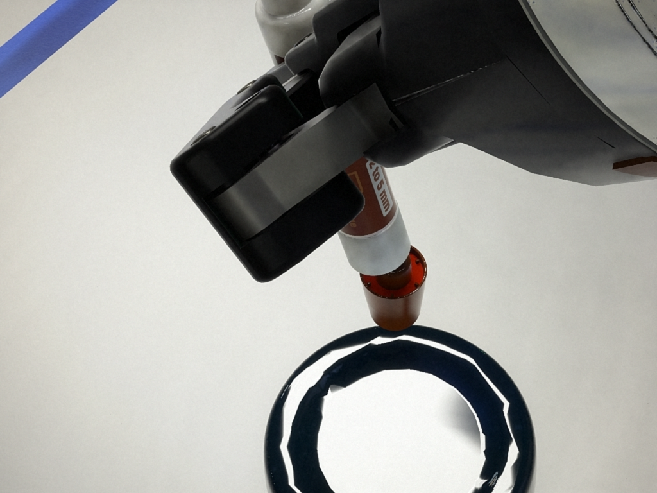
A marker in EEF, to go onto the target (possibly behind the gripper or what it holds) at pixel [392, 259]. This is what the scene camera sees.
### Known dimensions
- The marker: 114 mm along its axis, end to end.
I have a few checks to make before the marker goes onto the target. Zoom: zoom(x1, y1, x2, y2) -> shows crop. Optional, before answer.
zoom(300, 140, 450, 290)
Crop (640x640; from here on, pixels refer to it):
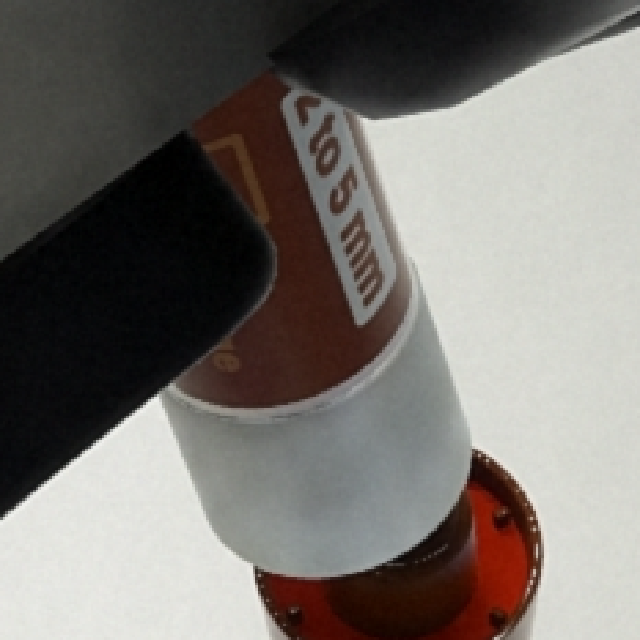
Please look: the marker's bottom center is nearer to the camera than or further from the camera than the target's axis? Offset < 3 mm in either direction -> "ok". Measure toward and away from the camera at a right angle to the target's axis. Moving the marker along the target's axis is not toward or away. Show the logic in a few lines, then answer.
Bottom at (337, 471), target at (395, 509)
Gap along the axis ≈ 6.0 mm
Pushed straight on, it lands at (340, 519)
Its miss has a component of 6.6 px nearer to the camera
Scale that way ≈ 13.23 px/mm
Offset = 6.6 / 13.23 = 0.5 mm
So: ok
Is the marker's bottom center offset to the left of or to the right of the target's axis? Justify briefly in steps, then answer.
Bottom at (337, 471), target at (395, 509)
Gap along the axis ≈ 6.0 mm
Pushed straight on, it lands at (340, 519)
Its miss has a component of 55.8 px to the left
Scale that way ≈ 15.49 px/mm
Offset = 55.8 / 15.49 = 3.6 mm
So: Left
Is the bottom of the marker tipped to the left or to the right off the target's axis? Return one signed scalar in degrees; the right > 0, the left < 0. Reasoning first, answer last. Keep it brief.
Bottom at (337, 471)
30 mm back along its center line: (225, 161)
If it were straight, that would be at (320, 212)
The difference has a component of 92.6 px to the left
At about 16.63 px/mm, that's 92.6 / 16.63 = 5.6 mm
Its top leans asin(5.6 / 30) = 11° that way, so its bottom points to the right
So: 11
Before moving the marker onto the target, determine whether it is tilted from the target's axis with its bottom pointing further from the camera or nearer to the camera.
Nearer
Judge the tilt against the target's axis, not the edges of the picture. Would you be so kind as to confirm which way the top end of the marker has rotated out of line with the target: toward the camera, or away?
Away
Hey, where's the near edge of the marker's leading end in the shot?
(338, 579)
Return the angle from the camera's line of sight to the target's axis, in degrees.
31
